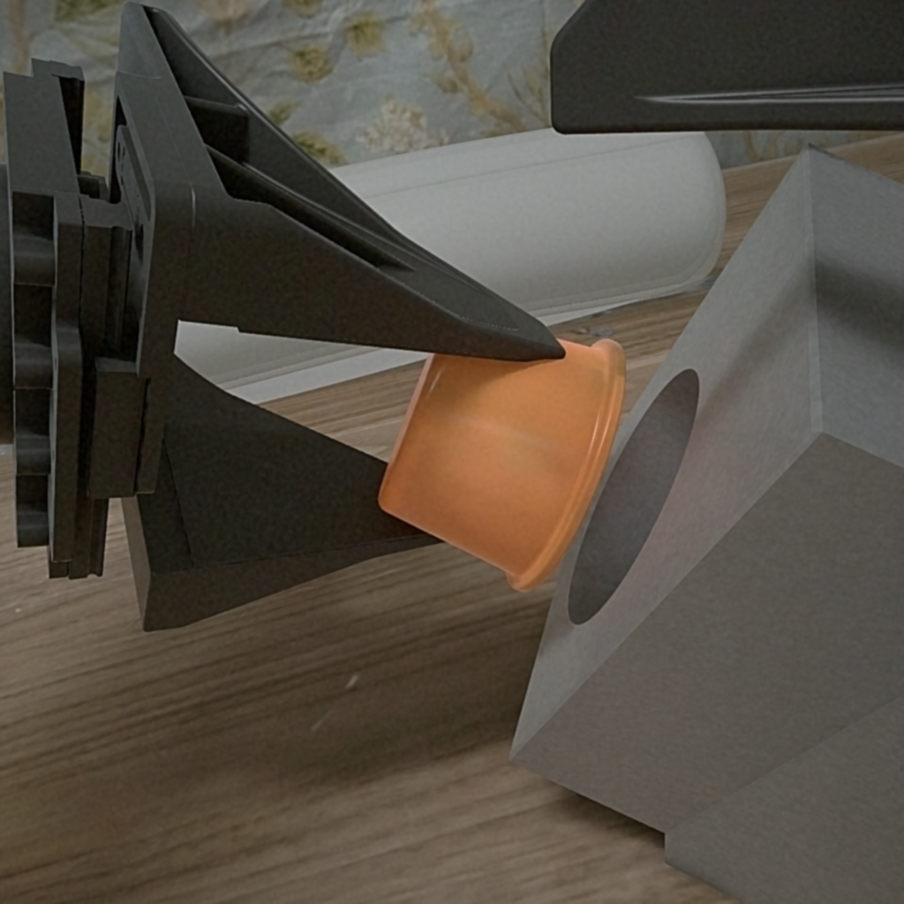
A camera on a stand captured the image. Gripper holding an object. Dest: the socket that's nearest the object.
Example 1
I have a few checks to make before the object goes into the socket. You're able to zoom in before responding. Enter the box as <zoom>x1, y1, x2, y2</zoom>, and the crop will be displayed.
<zoom>270, 190, 820, 740</zoom>
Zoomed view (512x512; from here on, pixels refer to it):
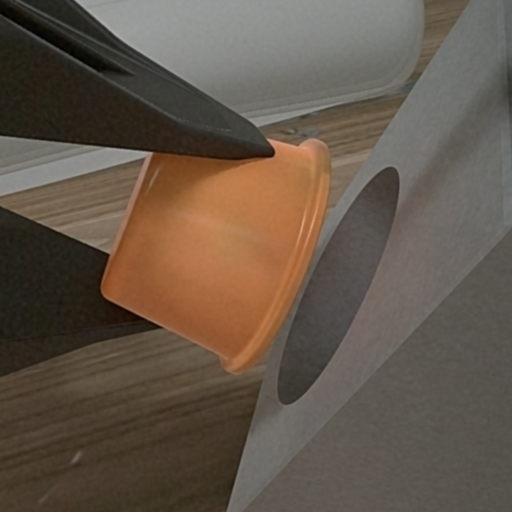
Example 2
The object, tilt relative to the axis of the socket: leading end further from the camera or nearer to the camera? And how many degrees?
Further, 7°
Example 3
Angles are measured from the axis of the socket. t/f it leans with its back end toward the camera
true
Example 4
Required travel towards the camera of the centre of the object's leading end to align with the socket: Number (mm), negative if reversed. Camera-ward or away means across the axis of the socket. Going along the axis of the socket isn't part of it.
0.3
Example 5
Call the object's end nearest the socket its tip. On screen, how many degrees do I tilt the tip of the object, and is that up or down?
4°, down
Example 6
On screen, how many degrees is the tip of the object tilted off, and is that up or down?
4°, up
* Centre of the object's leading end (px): (274, 257)
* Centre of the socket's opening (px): (333, 284)
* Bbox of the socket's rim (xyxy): [277, 167, 399, 405]
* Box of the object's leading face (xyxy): [226, 141, 332, 375]
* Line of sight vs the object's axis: 76°
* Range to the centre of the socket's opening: 18.4 cm
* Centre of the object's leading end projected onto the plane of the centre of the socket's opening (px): (333, 283)
